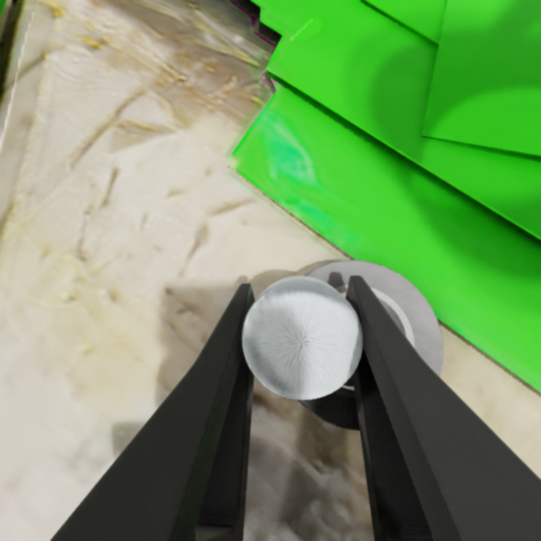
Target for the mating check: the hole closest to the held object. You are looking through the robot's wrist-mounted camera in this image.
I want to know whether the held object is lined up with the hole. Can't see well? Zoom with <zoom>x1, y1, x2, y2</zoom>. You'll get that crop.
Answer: <zoom>190, 160, 520, 490</zoom>
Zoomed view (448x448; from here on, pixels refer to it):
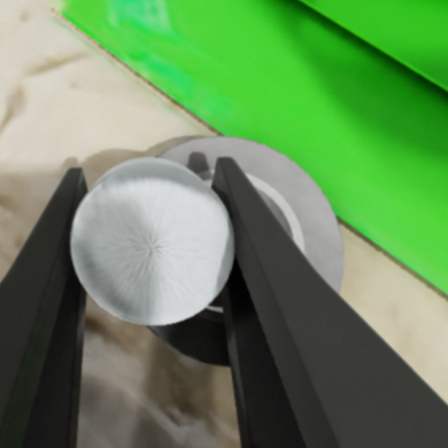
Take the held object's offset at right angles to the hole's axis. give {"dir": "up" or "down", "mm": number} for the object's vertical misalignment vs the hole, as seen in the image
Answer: {"dir": "up", "mm": 3.4}
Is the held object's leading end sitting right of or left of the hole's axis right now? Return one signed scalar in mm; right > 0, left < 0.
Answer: -19.0
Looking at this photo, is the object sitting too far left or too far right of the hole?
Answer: It's sitting too far left.
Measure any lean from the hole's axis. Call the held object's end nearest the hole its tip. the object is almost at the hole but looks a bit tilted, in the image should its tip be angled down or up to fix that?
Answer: its tip should be angled down.
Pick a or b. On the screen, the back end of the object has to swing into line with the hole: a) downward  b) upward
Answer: b
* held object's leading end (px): (149, 225)
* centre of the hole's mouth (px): (226, 242)
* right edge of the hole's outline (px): (294, 242)
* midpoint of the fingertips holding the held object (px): (148, 176)
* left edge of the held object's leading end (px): (80, 226)
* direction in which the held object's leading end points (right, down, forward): [0.08, -0.02, 1.00]
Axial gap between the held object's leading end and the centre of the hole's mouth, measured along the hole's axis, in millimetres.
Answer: Can't tell exactly from nearly end-on: about 2 to 13 mm. A side view would settle it.
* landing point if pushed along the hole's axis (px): (148, 229)
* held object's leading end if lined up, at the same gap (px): (235, 240)
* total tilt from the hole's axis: 17°
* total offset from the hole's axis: 19.4 mm
